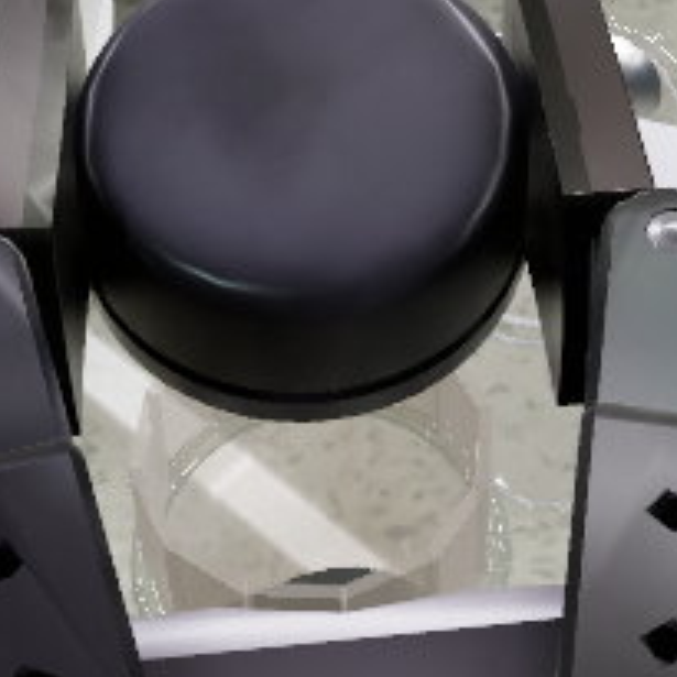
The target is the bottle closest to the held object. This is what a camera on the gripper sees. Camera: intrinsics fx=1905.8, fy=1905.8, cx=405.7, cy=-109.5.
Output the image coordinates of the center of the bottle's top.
(313, 437)
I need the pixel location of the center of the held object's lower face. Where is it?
(305, 219)
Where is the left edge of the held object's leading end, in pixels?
(79, 232)
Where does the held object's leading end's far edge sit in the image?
(296, 42)
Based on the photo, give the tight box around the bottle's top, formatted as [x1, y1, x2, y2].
[130, 297, 493, 600]
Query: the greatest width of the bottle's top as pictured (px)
364 px
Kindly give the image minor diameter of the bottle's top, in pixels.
300 px
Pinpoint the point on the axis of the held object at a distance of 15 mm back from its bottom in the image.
(303, 123)
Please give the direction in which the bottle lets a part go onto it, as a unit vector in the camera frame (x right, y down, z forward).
[0.01, 0.80, 0.60]
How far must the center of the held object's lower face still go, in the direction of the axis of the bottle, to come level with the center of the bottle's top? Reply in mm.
24.0 mm
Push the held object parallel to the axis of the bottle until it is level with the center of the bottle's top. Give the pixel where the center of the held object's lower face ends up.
(315, 386)
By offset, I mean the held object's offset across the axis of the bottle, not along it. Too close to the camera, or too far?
Too far.
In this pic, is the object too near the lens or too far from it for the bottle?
Too far
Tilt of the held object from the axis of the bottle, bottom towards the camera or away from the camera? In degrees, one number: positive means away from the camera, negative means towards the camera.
10.6
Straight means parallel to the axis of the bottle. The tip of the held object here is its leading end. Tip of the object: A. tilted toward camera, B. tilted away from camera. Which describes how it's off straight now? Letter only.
B
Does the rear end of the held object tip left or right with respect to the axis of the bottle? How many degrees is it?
right, 1.0°
